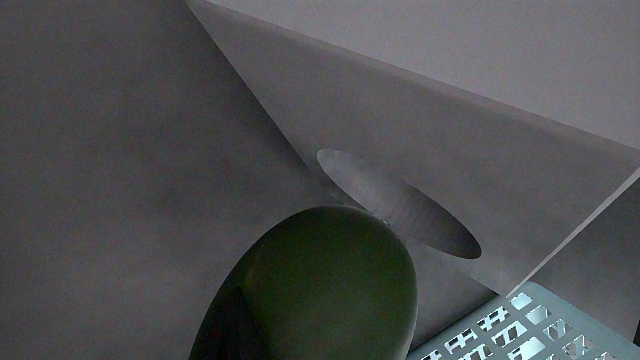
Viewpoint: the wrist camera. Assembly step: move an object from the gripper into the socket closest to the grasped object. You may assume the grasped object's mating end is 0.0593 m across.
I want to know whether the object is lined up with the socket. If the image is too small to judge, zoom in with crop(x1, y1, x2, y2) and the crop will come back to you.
crop(260, 60, 560, 360)
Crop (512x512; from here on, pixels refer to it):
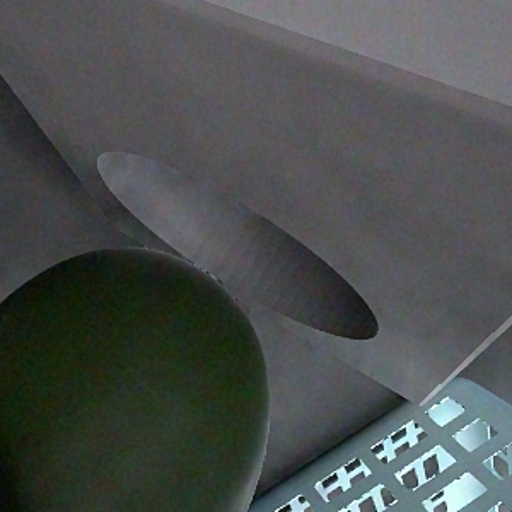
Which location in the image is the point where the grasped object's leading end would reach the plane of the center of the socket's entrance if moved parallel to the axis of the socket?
(214, 251)
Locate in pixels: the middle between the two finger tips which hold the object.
(65, 438)
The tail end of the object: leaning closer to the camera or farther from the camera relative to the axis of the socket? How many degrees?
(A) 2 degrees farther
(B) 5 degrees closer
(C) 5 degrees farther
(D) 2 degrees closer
C
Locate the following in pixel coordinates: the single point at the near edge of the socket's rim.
(252, 209)
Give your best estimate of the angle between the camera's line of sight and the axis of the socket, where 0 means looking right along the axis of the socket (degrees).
77
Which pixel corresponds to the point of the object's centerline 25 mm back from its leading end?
(135, 372)
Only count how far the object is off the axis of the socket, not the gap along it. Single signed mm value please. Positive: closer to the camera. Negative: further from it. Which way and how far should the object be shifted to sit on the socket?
7.5
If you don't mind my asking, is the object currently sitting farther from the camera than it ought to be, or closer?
farther
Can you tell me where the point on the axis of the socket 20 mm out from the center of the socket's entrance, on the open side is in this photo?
(170, 333)
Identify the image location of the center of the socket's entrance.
(225, 249)
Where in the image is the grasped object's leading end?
(202, 270)
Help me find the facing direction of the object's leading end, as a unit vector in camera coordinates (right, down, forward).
[0.56, -0.82, 0.09]
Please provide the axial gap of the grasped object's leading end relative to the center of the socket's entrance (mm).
4.9
